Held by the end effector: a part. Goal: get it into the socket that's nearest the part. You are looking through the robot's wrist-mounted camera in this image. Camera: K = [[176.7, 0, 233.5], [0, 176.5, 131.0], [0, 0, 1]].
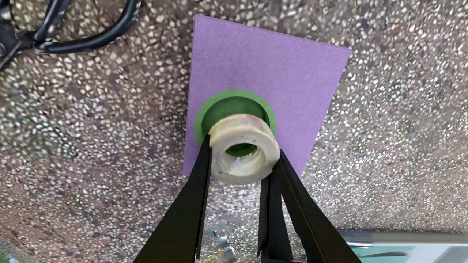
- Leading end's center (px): (239, 142)
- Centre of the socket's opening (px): (236, 130)
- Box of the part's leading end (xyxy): [206, 113, 271, 166]
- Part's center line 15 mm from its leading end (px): (242, 157)
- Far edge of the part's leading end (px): (247, 164)
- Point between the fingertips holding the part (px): (241, 148)
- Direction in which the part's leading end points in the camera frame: [-0.09, -0.53, 0.84]
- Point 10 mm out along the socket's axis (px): (238, 137)
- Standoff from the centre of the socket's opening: 3 mm
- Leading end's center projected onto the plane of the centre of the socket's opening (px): (238, 139)
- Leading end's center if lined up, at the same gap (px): (236, 132)

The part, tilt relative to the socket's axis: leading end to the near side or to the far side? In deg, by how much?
Near side, 7°

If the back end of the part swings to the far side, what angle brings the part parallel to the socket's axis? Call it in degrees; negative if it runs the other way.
-7

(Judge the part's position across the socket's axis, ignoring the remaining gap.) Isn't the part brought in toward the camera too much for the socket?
No

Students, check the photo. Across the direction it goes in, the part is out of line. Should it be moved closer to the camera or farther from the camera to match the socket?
Closer

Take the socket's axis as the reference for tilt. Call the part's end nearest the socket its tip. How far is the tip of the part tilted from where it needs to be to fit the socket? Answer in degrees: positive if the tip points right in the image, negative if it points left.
+4°

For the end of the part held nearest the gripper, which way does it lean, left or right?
left
